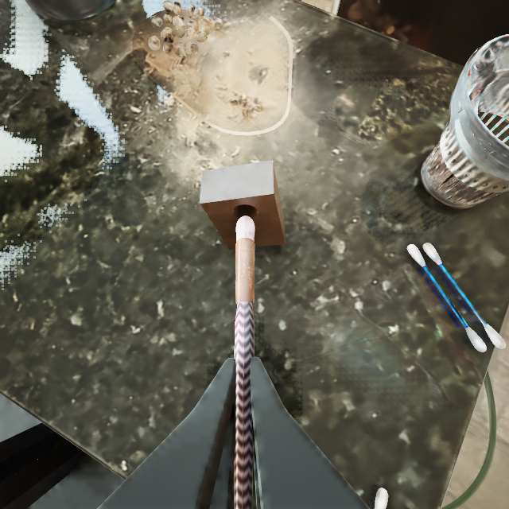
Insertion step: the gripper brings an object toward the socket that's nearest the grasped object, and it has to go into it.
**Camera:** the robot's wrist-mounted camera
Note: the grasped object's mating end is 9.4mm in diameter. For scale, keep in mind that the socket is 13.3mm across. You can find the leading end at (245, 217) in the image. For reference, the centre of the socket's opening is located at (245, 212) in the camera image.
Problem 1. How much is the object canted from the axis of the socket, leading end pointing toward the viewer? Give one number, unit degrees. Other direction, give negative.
-4
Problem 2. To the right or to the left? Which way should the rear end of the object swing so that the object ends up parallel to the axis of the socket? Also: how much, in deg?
0°
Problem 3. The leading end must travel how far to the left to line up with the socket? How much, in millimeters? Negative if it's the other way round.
0
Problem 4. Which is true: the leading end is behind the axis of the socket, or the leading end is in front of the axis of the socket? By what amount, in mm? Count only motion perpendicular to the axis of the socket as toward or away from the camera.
0 mm
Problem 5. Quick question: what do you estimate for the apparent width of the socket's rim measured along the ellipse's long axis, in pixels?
26 px
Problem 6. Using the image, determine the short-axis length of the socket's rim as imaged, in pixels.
15 px
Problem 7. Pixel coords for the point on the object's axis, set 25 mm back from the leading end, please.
(245, 259)
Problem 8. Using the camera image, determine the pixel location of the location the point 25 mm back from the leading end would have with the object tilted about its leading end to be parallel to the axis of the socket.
(244, 261)
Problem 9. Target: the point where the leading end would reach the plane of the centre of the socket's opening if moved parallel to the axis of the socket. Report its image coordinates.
(245, 212)
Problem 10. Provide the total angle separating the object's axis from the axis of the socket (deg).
4°
